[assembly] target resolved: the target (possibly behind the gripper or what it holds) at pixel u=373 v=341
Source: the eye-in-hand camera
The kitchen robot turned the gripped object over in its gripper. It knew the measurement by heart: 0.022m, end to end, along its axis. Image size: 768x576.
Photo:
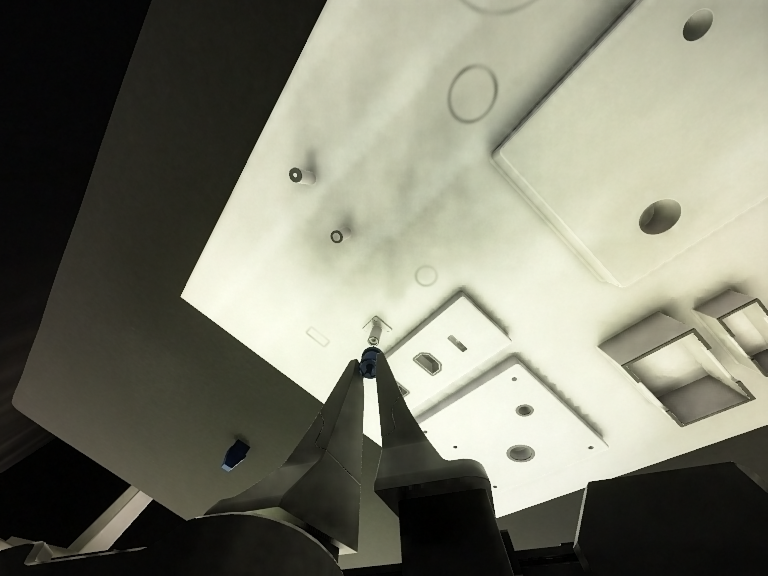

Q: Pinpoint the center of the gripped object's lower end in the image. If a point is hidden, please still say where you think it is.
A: [373, 356]
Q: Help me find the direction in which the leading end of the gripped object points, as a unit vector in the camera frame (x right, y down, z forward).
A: [0.09, -0.17, 0.98]
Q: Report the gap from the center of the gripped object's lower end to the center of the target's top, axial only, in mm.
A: 17.1 mm
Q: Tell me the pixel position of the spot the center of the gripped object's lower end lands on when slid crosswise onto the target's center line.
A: [368, 357]
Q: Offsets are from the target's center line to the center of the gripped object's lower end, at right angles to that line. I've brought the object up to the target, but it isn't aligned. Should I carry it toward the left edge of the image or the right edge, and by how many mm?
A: The left edge, 3.0 mm
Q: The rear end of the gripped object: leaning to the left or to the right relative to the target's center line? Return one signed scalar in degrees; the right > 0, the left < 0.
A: 0
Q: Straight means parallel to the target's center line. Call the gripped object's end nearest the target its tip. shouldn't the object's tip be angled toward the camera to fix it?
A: yes
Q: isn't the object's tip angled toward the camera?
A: no
